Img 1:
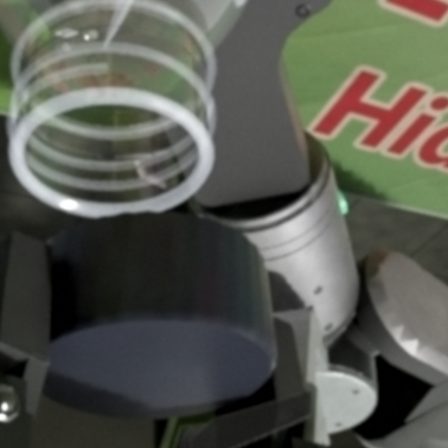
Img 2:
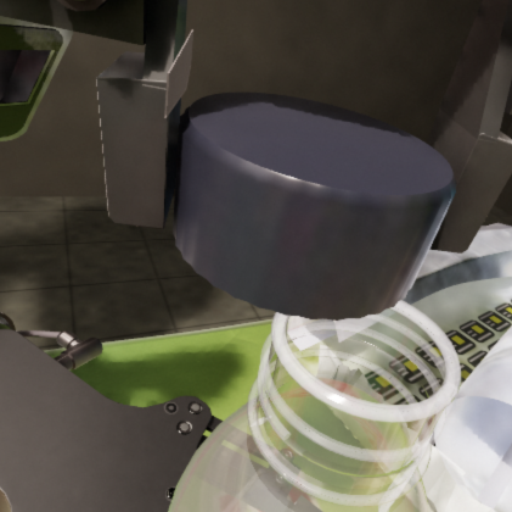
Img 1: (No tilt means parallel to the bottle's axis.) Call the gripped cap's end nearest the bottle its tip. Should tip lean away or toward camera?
toward
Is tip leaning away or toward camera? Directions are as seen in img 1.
away
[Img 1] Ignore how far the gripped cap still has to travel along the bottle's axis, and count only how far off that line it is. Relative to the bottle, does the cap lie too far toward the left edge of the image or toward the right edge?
It lies too far toward the right edge.
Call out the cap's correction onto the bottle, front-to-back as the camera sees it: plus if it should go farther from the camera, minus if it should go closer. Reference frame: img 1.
-15.2 mm
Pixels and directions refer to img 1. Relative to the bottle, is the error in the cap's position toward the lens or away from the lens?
Away from the lens
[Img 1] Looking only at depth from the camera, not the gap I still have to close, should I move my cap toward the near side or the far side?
Toward the near side.
